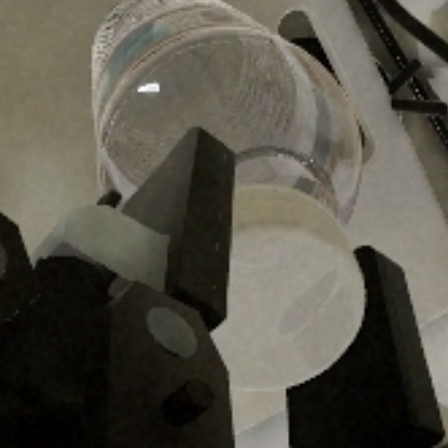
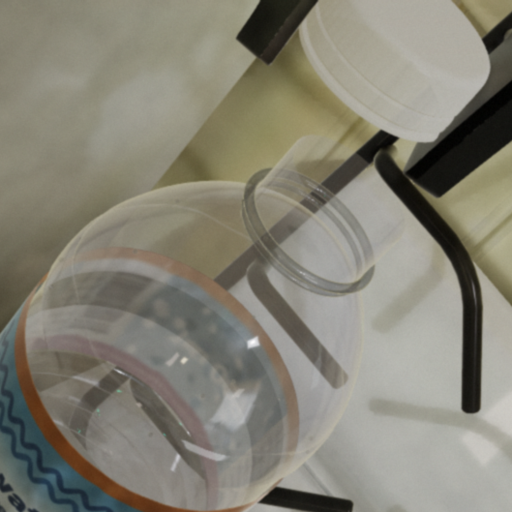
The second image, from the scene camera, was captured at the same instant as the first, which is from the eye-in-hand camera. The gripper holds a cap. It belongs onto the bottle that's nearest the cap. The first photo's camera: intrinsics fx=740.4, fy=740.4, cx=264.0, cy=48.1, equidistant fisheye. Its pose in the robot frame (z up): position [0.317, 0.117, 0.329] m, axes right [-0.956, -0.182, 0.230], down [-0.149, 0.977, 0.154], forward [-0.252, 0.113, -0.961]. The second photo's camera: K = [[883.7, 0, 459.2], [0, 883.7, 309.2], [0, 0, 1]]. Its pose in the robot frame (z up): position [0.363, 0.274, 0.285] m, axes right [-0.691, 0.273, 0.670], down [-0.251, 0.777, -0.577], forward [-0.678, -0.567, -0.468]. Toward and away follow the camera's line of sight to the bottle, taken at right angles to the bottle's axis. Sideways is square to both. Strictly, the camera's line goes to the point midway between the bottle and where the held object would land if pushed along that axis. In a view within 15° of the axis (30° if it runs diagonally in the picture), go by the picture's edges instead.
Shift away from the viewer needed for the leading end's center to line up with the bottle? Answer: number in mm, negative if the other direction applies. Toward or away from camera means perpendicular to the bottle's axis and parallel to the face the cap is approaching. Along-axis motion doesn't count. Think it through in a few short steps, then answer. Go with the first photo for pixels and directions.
The first photo: leading end at x=255, y=271, bottle at x=266, y=219
The second photo: leading end at x=377, y=73, bottle at x=314, y=226
Let g be the gap along the axis, d the offset away from the first photo's camera, and s the offset to the right in the first photo
s ≈ -5.9 mm
In the first photo it looks 5.8 mm out along the axis: 0.44 g + 0.9 d + 0.04 s = 5.8
In the second photo it looks 24.5 mm out along the axis: 0.86 g - 0.13 d + 0.5 s = 24.5
Solving: g = 30.7 mm, d = -8.3 mm
Answer: +8.3
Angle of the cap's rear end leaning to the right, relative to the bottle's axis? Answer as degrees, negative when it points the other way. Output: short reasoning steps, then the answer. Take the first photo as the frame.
Leading end at x=255, y=271
10 mm back along its center line: x=263, y=305
If it were straight, that would be at x=271, y=302
The difference has a component of 8.0 px to the left
At about 7.33 px/mm, that's 8.0 / 7.33 = 1.1 mm
Its rear end leans asin(1.1 / 10) = 6° that way, so its leading end points to the right
Answer: -6
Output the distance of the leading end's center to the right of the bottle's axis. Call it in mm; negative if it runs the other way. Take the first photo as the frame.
-5.9
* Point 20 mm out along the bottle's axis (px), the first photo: x=294, y=263
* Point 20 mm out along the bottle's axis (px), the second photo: x=384, y=153
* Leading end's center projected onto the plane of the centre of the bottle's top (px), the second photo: x=267, y=197
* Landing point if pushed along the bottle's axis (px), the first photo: x=219, y=200
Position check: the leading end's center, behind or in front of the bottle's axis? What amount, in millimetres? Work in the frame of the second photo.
3.4 mm in front
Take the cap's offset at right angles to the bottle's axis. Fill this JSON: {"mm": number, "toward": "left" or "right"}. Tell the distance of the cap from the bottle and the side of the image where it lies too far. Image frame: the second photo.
{"mm": 9.5, "toward": "left"}
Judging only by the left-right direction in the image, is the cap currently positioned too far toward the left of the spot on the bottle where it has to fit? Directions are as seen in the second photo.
Yes
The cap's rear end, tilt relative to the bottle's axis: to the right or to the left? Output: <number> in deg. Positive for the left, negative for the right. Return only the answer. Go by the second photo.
+3
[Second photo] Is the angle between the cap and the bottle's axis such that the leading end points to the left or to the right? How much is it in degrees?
3 deg right
